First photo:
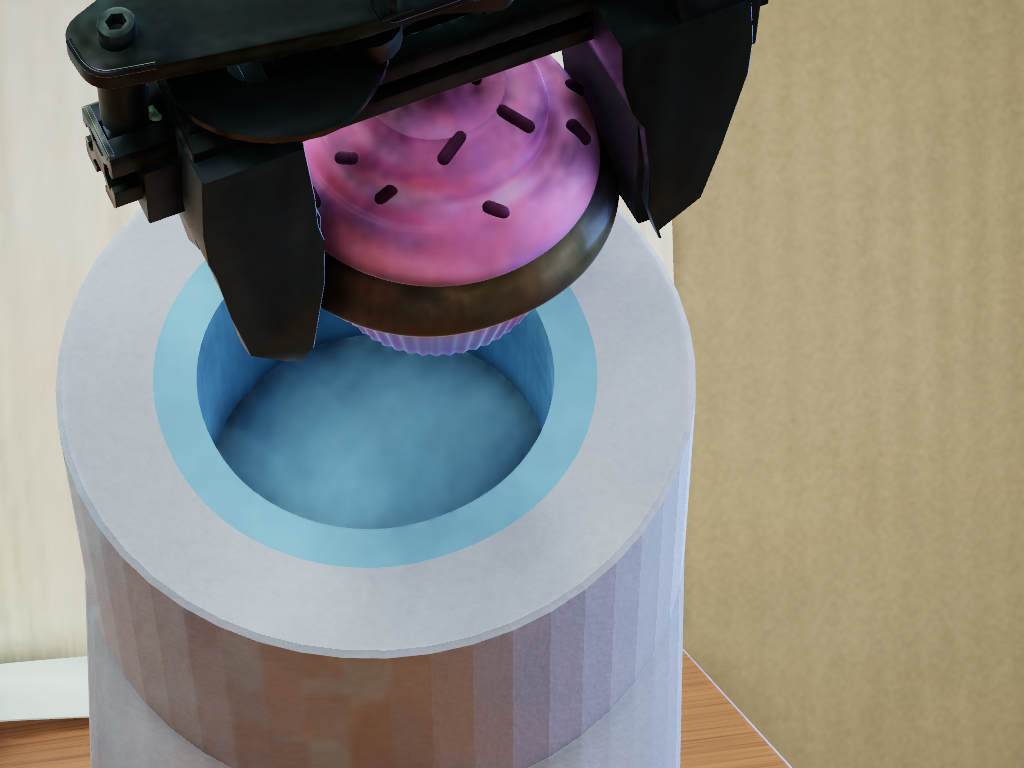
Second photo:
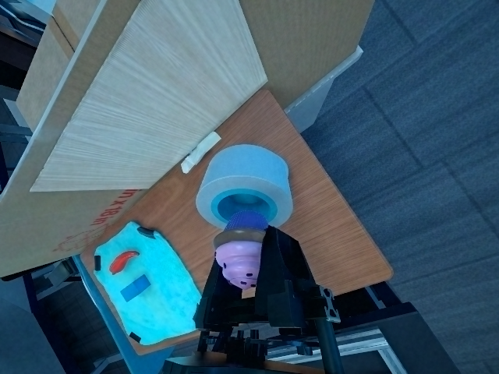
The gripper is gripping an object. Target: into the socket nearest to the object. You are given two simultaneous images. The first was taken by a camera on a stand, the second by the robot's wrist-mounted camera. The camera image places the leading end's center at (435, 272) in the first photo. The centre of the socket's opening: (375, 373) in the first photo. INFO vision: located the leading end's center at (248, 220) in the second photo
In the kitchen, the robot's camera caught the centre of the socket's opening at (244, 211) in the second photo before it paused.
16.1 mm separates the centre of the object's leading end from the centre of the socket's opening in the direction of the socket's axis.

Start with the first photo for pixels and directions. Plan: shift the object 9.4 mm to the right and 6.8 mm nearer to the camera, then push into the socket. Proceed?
Not yet. That move goes the wrong way. Move the object 9.4 mm to the left and 6.8 mm nearer to the camera. Then slide it straight in.
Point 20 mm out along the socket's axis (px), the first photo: (371, 299)
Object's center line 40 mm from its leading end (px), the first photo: (433, 106)
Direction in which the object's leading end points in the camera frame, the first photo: [-0.01, 0.54, 0.84]
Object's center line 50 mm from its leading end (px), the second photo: (245, 289)
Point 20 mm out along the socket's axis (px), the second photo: (242, 229)
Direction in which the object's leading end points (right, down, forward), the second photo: [0.04, -0.70, 0.71]
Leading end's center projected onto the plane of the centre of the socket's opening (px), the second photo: (249, 205)
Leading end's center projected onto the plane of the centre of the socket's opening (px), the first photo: (437, 332)
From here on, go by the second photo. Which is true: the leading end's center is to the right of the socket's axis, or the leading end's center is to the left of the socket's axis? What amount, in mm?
Right, 4.8 mm
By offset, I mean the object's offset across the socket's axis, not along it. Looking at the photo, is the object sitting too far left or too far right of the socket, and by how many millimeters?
Too far right, 4.8 mm
